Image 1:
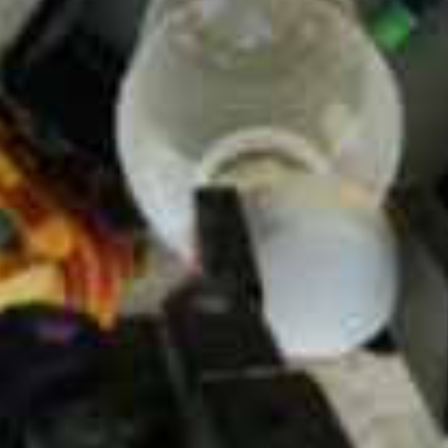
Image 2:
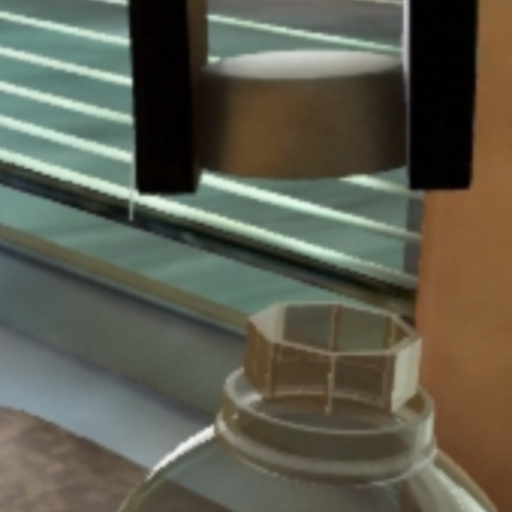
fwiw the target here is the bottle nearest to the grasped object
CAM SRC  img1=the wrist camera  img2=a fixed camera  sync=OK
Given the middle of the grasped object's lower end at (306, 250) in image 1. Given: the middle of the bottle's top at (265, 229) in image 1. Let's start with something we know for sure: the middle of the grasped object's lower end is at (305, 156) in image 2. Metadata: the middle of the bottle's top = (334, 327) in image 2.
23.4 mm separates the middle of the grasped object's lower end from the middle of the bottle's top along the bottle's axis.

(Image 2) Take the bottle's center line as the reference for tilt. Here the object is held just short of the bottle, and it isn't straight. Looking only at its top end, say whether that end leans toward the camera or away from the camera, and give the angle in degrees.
Away from the camera, 2°

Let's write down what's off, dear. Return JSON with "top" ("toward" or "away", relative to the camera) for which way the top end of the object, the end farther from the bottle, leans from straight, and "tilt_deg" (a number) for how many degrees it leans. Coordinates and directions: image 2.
{"top": "away", "tilt_deg": 2}

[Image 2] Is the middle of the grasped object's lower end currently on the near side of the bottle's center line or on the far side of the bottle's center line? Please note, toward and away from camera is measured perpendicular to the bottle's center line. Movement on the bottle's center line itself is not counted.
Near side

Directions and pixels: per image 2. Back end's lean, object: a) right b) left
b

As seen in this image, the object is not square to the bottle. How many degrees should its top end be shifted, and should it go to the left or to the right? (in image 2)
5 degrees, to the right

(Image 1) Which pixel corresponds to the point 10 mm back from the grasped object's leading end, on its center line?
(317, 283)

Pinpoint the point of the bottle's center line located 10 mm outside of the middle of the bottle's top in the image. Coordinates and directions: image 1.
(267, 254)

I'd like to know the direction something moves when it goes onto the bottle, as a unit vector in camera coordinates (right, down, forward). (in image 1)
[0.08, -0.29, 0.95]

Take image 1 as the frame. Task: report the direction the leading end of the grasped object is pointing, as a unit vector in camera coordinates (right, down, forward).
[-0.01, -0.33, 0.95]

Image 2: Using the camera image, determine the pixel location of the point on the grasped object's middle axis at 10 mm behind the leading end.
(303, 72)

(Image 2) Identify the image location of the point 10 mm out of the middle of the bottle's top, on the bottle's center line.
(341, 250)

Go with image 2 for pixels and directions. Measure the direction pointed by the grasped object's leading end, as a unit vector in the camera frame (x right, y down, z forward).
[0.05, 0.97, 0.23]

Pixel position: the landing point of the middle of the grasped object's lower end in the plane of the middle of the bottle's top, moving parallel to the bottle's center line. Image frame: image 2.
(289, 343)

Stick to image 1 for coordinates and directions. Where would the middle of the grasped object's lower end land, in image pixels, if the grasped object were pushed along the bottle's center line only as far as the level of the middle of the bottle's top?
(297, 191)

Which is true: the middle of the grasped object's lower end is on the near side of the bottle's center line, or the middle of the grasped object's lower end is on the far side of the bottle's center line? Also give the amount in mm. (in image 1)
Near side, 6.7 mm

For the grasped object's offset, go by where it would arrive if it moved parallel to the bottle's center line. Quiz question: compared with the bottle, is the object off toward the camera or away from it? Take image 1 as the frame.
Toward it
